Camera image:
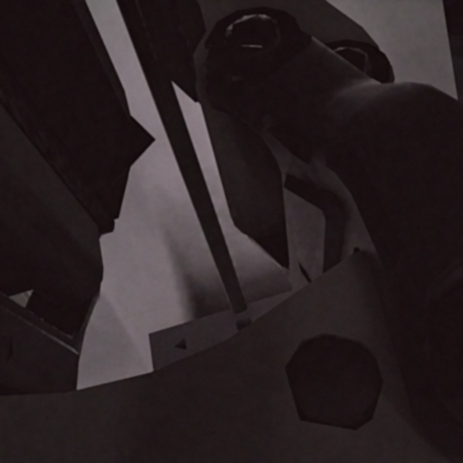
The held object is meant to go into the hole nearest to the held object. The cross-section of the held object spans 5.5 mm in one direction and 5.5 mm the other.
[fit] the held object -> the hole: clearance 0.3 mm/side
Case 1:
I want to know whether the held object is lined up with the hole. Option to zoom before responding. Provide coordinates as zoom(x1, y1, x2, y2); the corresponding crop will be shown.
zoom(200, 240, 300, 340)
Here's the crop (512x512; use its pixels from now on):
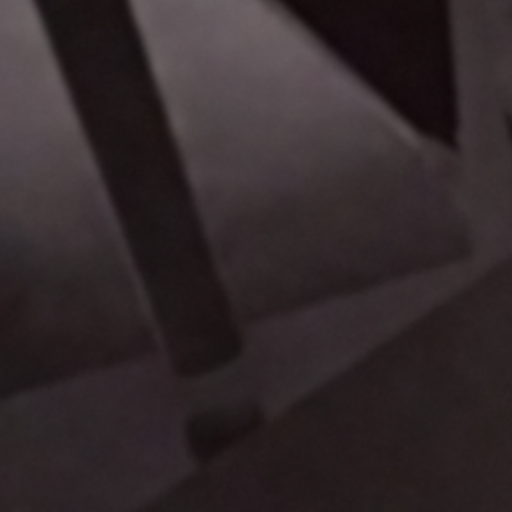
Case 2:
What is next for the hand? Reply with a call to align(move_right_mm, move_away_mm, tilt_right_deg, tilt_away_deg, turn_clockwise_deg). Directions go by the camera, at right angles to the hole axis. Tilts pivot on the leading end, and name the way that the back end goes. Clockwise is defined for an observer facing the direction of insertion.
align(-0.5, 0.1, 0, 1, 6)
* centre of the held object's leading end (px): [203, 348]
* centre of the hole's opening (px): [228, 439]
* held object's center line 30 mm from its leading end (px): [117, 105]
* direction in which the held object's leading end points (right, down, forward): [0.19, 0.61, 0.77]
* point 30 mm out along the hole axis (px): [151, 220]
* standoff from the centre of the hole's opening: 13.3 mm
